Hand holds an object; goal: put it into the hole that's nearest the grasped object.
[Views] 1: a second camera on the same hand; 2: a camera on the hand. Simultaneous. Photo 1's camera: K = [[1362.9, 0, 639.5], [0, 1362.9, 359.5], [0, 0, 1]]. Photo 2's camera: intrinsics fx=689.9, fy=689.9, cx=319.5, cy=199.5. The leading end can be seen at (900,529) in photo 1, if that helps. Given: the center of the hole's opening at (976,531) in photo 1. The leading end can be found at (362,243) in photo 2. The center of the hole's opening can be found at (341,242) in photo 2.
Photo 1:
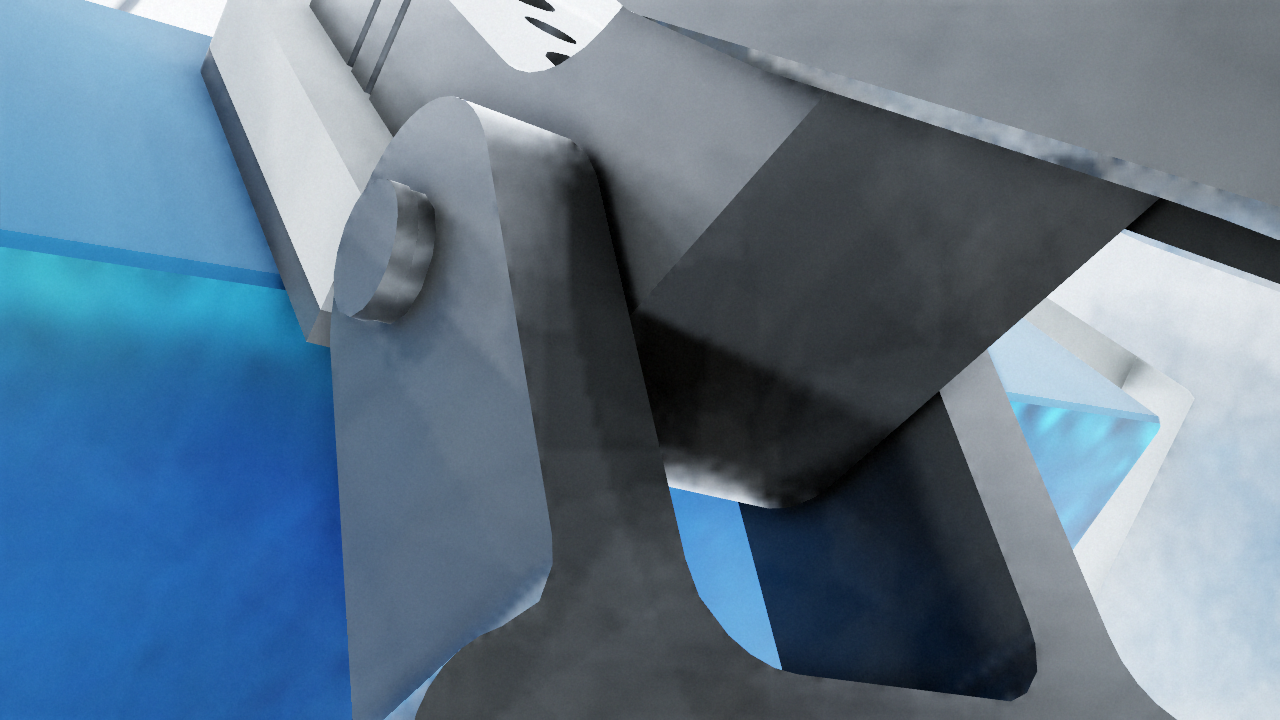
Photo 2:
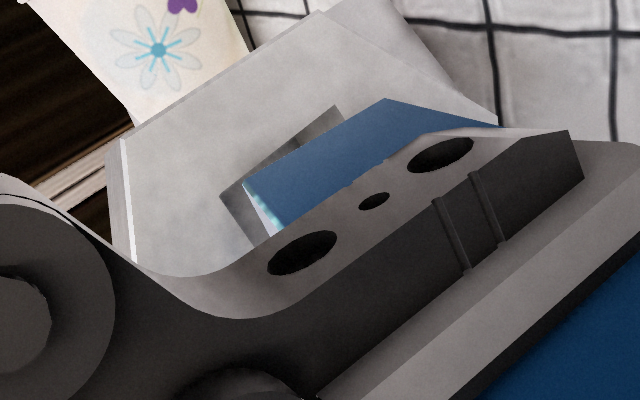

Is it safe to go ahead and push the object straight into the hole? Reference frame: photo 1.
Not yet. Swing the object's tail end 17 degrees away from the camera, pivoting on its leading end. Roll it 5 degrees counterclockwise, as seen from its tail end. Then guide it straight in.
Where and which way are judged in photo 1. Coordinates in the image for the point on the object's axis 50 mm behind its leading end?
(572,529)
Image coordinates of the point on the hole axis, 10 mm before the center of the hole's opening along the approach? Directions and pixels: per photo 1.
(908,530)
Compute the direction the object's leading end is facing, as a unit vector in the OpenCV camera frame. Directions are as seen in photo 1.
[0.69, 0.09, 0.72]
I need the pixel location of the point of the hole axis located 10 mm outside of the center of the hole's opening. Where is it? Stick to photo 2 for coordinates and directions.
(359,243)
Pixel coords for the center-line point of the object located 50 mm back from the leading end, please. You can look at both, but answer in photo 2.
(465,336)
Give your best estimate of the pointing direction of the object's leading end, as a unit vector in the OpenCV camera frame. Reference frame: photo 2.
[-0.26, -0.23, 0.94]
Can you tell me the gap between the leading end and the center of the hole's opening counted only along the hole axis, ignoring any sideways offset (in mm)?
11.0 mm
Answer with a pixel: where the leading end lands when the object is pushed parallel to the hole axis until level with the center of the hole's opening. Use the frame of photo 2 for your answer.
(342,241)
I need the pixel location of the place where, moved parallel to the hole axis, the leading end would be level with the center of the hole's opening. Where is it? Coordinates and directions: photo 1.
(974,530)
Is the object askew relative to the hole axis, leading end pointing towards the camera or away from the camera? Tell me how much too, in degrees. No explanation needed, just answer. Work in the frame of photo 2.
Away, 5 degrees
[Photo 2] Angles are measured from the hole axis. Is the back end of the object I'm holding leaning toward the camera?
Yes.
